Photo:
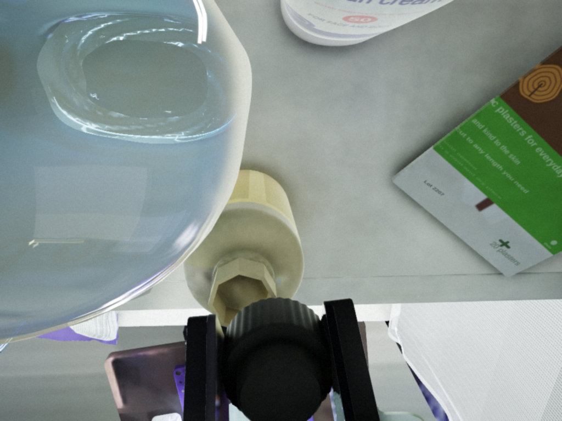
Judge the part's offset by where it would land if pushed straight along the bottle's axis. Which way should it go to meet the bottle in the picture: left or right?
Left
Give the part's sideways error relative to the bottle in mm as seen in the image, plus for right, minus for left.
+9.5 mm
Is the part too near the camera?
Yes
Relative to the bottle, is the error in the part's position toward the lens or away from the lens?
Toward the lens
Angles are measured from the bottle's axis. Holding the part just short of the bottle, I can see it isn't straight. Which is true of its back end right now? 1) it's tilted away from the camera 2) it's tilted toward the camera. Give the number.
2
